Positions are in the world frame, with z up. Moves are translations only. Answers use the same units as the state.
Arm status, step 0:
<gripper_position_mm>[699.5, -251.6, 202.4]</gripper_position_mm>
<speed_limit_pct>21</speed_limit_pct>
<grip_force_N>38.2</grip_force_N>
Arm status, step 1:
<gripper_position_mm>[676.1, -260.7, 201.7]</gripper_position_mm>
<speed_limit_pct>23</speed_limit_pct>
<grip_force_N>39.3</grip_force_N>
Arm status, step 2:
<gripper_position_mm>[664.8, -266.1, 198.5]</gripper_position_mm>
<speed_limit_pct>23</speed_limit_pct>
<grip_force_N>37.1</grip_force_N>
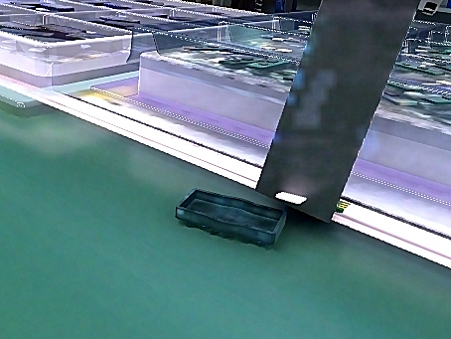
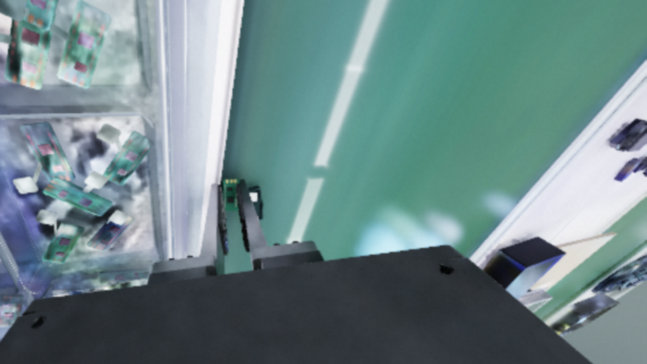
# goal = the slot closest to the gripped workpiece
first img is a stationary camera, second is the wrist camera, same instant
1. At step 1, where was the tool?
[676.1, -260.7, 201.7]
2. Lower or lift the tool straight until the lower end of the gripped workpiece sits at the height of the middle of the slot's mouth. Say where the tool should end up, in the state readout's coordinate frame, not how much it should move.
[664.8, -266.1, 196.5]
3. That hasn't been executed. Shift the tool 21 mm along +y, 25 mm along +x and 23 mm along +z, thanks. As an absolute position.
[689.8, -245.1, 221.5]
